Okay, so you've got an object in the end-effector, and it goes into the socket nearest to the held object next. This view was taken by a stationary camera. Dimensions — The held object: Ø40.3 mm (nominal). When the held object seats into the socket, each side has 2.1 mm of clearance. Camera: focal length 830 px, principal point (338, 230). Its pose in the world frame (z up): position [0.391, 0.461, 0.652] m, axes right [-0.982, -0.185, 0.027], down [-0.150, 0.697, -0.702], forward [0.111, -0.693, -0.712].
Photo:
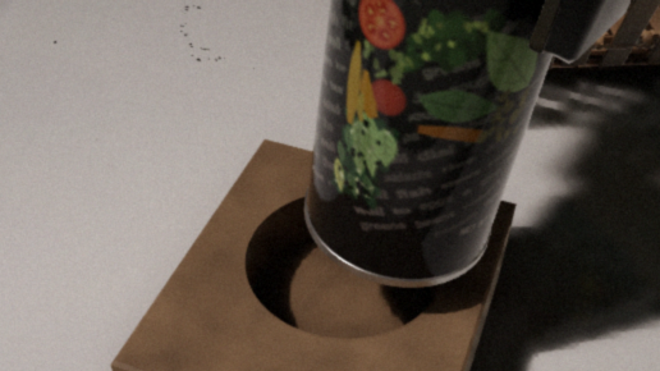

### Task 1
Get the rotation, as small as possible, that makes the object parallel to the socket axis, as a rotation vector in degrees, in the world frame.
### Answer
[0, 5, 0]

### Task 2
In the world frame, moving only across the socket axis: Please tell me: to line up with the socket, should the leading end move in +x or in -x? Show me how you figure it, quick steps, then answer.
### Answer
Move right ≈ -10.7 mm, along [-0.99, -0.10, 0.00]
Move away from the camera ≈ -2.9 mm, along [0.10, -0.99, 0.00]
x: -10.7 × -0.99 + -2.9 × 0.1 = 10.3 mm
Final answer: +x

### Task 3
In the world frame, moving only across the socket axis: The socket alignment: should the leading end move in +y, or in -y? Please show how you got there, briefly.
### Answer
Move right ≈ -10.7 mm, along [-0.99, -0.10, 0.00]
Move away from the camera ≈ -2.9 mm, along [0.10, -0.99, 0.00]
y: -10.7 × -0.1 + -2.9 × -0.99 = 3.9 mm
Final answer: +y

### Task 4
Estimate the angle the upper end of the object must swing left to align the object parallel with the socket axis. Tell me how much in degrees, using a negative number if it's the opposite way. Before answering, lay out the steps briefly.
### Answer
Leading end at (397, 216)
30 mm back along its center line: (422, 106)
If it were straight, that would be at (409, 103)
The difference has a component of 13.5 px right
At about 5.27 px/mm, that's 13.5 / 5.27 = 2.6 mm
Its upper end leans asin(2.6 / 30) = 5° that way, so its leading end points left
Final answer: 5

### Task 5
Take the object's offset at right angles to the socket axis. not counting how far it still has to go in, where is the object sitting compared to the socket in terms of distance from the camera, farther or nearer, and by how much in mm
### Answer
farther, 2.9 mm

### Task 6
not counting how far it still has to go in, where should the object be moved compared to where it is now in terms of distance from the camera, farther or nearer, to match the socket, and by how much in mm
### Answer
nearer, 2.9 mm

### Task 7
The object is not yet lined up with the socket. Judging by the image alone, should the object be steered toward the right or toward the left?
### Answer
Toward the left

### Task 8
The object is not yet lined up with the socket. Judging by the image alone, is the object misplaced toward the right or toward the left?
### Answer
Toward the right

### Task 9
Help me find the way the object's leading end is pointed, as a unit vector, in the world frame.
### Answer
[0.09, -0.01, -1.00]

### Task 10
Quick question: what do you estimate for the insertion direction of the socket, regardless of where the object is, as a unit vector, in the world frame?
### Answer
[0.00, 0.00, -1.00]

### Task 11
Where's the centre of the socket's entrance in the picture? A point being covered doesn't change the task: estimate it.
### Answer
(344, 258)

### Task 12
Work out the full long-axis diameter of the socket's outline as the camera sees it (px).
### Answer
198 px

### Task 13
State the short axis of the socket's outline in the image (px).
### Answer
146 px

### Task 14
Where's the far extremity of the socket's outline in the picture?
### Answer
(351, 191)

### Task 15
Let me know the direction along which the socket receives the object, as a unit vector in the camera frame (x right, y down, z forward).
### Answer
[-0.03, 0.70, 0.71]

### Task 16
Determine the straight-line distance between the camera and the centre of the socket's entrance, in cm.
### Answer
18.6 cm

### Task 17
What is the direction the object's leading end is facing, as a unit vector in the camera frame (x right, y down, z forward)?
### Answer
[-0.11, 0.68, 0.72]

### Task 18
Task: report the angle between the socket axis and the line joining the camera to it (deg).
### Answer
43°

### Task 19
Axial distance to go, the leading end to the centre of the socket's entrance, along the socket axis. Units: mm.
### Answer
11.7 mm

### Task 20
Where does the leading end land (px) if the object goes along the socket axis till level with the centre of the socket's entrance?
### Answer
(393, 253)
